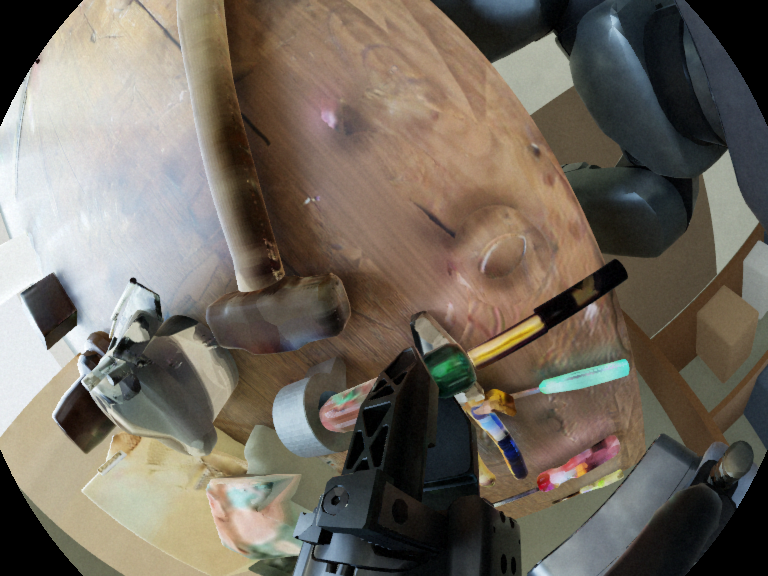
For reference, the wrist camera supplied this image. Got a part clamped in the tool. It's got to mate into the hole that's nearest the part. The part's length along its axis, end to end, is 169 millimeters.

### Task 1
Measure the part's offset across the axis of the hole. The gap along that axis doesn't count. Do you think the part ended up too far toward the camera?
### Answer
Yes
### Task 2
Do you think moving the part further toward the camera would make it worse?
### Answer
Yes
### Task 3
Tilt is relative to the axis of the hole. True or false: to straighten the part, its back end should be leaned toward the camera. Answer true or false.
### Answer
true
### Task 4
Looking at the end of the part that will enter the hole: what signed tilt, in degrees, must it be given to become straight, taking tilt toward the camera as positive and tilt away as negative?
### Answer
-2°
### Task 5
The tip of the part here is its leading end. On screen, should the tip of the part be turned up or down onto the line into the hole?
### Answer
up
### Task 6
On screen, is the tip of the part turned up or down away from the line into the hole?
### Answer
down
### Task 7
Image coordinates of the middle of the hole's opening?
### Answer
[334, 411]
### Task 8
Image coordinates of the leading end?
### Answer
[328, 418]
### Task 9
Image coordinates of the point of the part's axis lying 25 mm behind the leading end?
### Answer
[364, 405]
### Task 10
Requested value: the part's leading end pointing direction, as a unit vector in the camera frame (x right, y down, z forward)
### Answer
[-0.83, 0.48, 0.27]
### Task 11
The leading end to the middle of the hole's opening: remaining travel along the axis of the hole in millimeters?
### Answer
4.2 mm
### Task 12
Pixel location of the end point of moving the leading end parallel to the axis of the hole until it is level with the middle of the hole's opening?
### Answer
[322, 419]
